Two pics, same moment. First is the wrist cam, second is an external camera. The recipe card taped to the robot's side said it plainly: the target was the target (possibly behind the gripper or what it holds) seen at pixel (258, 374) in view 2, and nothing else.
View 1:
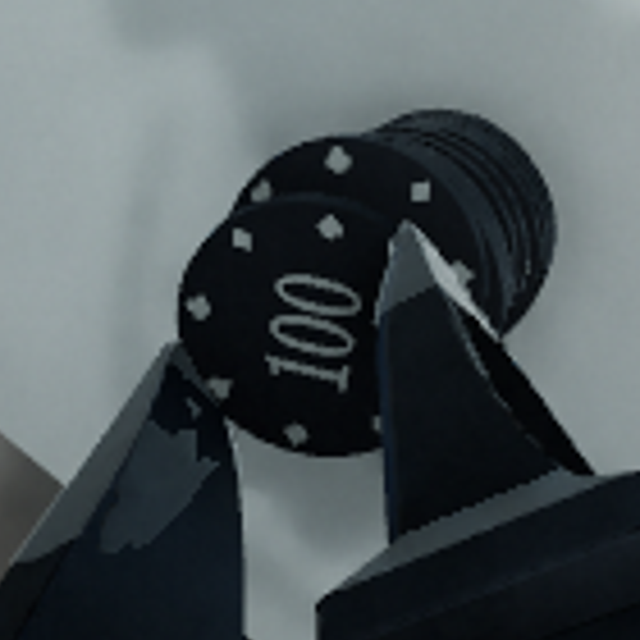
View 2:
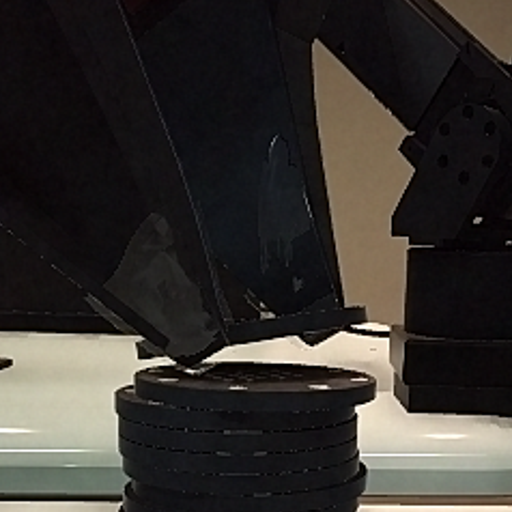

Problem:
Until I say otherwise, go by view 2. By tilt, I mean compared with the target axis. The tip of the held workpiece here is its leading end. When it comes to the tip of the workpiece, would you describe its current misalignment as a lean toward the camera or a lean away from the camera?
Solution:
Toward

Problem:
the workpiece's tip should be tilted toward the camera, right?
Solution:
no

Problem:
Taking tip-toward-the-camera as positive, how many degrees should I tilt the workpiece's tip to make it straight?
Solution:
-5 degrees

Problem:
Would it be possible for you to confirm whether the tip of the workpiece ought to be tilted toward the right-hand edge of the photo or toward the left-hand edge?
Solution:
It ought to be tilted toward the left-hand edge.

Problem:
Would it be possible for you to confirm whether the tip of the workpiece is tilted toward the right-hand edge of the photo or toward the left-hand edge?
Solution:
It is tilted toward the right-hand edge.

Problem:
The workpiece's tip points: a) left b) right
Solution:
b

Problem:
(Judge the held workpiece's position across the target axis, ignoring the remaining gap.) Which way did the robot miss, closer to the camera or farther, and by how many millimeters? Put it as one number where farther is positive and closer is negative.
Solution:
+6.5 mm

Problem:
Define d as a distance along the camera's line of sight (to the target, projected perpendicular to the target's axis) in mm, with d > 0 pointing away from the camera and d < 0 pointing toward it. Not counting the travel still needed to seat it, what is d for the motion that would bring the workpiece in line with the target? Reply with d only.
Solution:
-6.5

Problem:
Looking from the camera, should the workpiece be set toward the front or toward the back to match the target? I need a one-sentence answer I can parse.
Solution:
It should be set toward the front.
